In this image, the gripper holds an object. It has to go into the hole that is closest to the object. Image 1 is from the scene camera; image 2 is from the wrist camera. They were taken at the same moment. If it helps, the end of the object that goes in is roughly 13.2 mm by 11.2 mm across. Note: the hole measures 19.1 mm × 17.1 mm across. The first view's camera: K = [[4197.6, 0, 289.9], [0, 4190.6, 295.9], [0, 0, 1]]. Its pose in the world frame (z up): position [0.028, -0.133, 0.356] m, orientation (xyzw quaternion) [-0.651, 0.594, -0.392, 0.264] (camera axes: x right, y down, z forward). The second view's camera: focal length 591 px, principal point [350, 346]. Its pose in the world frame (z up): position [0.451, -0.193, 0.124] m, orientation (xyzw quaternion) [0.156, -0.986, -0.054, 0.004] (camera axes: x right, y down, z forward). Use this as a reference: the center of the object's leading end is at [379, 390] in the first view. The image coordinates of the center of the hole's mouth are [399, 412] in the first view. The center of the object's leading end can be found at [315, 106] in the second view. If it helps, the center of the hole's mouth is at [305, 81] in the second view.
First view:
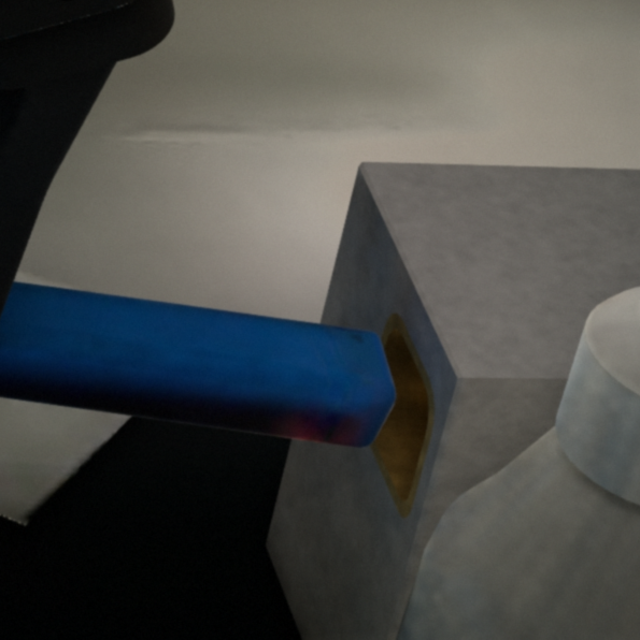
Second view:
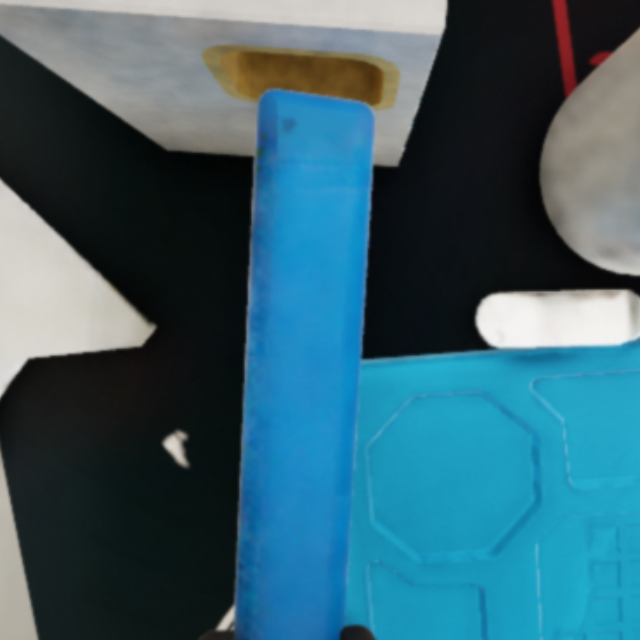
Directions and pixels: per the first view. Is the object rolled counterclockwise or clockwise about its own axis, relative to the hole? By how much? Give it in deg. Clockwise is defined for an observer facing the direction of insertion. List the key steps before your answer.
Across its leading end, its midline runs from [363, 420] to [396, 360]
Matched to the hole, that would run from [365, 423] to [394, 357]
So it's rolled about 7° clockwise
So: 7° clockwise

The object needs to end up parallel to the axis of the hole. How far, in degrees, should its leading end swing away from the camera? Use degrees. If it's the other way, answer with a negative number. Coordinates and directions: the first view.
-7

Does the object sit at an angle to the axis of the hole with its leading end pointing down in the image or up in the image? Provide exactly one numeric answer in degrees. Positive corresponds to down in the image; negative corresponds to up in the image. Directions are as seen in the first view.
7

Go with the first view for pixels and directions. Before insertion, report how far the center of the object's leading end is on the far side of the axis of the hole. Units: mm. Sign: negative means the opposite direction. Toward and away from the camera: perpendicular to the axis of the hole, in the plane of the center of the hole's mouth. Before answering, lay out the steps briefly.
The first view: leading end at [379, 390], hole at [399, 412]
The second view: leading end at [315, 106], hole at [305, 81]
Let g be the gap along the axis, d the offset away from the first view's camera, and s the offset downward in the first view
s ≈ -2.8 mm
In the first view it looks 2.5 mm out along the axis: 0.94 g + 0.34 d = 2.5
In the second view it looks 1.4 mm across the axis (right is positive): -0.73 d + 0.68 s = 1.4
Solving: g = 4.3 mm, d = -4.5 mm
So: -4.5
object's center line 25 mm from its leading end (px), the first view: [201, 365]
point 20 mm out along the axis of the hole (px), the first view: [250, 411]
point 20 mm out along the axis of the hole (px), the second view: [295, 246]
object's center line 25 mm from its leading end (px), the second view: [304, 323]
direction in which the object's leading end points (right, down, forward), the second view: [0.05, -1.00, 0.05]
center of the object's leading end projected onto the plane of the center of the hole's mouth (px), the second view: [318, 68]
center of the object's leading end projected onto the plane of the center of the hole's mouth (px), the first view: [411, 390]
